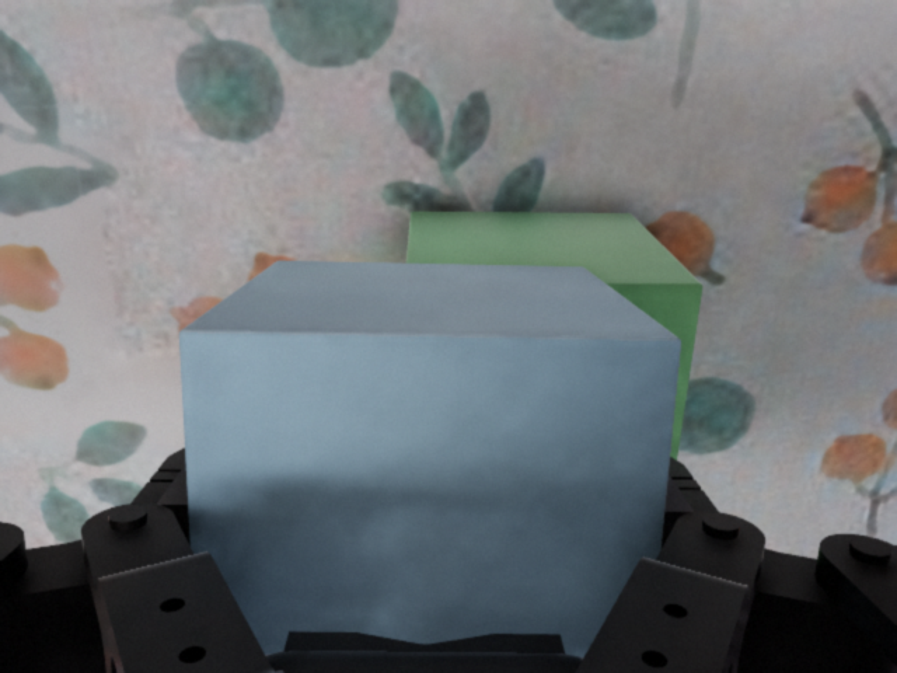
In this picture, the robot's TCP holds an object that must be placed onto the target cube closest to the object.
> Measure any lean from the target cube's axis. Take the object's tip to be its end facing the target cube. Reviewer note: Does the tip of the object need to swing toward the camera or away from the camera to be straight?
The tip needs to swing 8° toward the camera.

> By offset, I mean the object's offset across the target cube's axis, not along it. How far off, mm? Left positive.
27 mm

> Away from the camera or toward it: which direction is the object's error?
Toward the camera.

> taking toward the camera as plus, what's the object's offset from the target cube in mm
+11 mm

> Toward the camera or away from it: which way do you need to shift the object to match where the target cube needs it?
Away
